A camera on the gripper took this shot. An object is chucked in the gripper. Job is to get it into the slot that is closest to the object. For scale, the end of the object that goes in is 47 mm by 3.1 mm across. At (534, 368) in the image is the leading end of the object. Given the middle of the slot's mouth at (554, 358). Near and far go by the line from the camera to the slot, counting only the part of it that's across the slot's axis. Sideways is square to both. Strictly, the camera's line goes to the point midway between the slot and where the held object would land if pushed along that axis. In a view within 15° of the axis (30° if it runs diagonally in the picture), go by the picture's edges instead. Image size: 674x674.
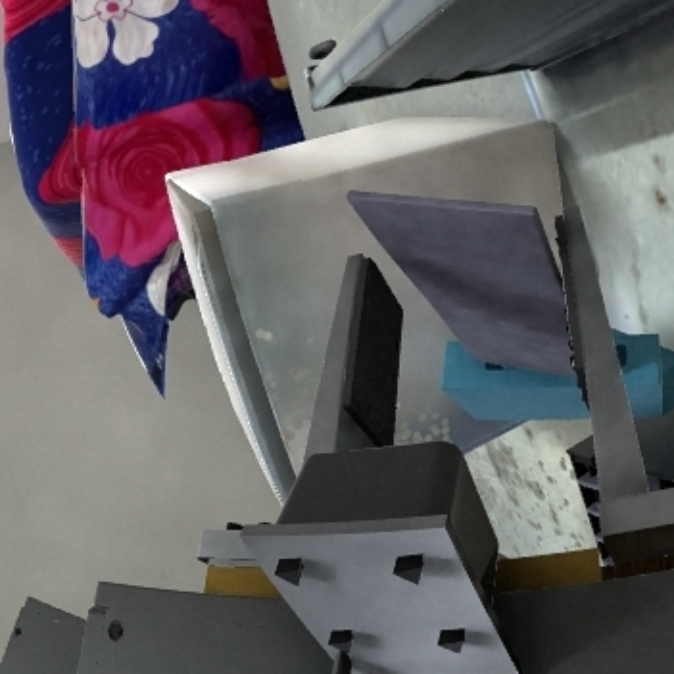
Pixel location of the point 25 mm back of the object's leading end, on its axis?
(518, 342)
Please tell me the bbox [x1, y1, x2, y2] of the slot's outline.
[484, 344, 626, 370]
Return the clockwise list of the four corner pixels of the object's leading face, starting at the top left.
(476, 354), (598, 374), (596, 382), (474, 360)
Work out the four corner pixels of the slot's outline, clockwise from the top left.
(486, 349), (626, 344), (626, 366), (484, 370)
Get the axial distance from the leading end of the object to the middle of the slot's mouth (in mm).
1.6
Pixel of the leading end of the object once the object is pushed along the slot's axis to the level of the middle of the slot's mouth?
(535, 369)
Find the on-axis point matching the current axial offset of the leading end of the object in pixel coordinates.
(553, 356)
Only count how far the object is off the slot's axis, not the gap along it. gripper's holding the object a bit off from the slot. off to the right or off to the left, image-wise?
to the left
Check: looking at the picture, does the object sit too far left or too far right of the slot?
Too far left
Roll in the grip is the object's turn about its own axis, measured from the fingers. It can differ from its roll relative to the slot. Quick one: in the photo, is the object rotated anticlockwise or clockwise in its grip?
It's rotated clockwise in its grip.
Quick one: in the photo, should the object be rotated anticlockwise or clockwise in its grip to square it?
It should be rotated anticlockwise in its grip.
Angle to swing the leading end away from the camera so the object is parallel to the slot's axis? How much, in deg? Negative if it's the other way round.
1
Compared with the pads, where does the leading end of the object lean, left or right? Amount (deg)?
0 deg
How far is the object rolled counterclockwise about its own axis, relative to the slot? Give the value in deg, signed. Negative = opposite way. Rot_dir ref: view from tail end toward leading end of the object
-11
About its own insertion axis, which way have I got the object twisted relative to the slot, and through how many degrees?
Clockwise, through 11 degrees.
